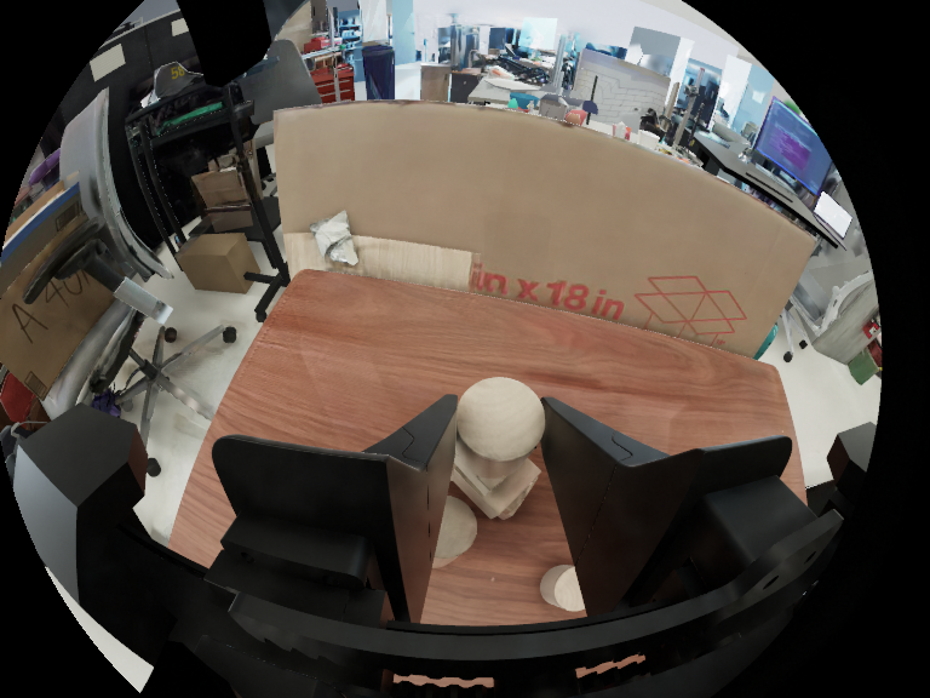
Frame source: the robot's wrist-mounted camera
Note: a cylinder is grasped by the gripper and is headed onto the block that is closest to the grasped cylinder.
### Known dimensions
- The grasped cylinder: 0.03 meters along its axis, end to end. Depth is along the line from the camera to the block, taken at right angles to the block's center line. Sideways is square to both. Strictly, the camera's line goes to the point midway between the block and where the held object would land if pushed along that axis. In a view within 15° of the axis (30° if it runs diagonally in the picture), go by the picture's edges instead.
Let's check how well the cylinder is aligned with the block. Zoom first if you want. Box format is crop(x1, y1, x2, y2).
crop(420, 370, 590, 540)
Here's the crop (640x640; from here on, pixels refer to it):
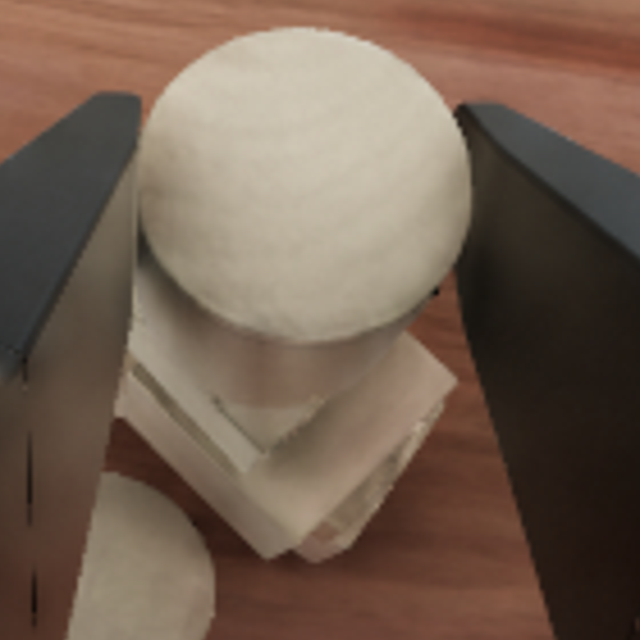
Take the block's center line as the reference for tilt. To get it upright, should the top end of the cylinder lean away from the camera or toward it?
away
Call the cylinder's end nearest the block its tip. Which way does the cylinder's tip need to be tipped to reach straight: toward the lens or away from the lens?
Toward the lens, by 2°.
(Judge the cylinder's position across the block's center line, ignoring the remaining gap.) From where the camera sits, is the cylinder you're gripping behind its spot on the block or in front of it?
In front
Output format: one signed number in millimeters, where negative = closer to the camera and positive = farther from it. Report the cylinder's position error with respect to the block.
-2.6
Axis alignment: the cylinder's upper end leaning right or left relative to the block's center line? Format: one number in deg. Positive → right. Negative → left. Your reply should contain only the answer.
-2
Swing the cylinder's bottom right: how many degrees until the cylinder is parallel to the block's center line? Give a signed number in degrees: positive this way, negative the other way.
-2
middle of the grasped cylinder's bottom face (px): (272, 278)
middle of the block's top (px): (267, 279)
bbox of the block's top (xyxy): [83, 116, 445, 457]
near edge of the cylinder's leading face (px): (215, 397)
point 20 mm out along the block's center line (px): (295, 217)
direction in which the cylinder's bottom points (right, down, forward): [-0.03, 0.55, 0.83]
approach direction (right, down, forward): [-0.07, 0.57, 0.82]
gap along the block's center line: 8.2 mm
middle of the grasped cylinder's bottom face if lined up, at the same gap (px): (278, 256)
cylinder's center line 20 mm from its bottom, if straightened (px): (303, 211)
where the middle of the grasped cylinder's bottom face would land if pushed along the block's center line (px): (261, 300)
